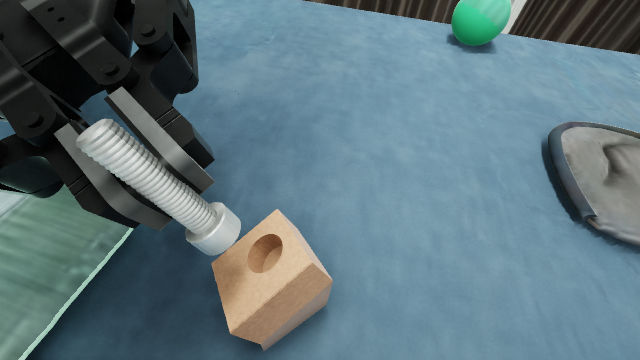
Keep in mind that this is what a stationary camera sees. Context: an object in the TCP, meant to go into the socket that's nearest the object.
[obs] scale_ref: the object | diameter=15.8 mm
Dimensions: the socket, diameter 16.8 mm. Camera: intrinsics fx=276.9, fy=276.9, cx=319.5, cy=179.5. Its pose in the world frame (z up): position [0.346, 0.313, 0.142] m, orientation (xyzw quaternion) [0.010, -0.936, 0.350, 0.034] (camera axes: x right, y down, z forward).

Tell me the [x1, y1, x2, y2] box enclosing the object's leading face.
[204, 216, 242, 257]
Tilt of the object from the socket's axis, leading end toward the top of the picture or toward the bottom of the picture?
Down
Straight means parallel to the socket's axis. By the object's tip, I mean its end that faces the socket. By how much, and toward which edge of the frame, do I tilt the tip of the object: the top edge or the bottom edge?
3° toward the top edge
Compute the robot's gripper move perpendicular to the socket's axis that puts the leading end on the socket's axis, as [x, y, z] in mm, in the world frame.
[-2.7, -2.4, 1.5]
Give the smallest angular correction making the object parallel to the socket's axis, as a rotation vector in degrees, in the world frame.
[-2, 3, 1]
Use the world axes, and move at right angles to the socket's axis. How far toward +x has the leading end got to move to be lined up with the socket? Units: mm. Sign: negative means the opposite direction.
-2.7
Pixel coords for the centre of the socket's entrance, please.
(264, 252)
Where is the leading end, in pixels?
(223, 235)
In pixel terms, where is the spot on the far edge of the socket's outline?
(253, 244)
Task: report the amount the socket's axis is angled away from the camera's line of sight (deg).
45°
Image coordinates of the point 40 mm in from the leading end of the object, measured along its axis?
(126, 157)
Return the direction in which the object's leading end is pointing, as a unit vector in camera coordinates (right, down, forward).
[0.39, 0.64, 0.67]
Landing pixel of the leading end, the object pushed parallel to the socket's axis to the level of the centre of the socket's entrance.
(257, 259)
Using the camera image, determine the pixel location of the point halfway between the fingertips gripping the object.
(161, 181)
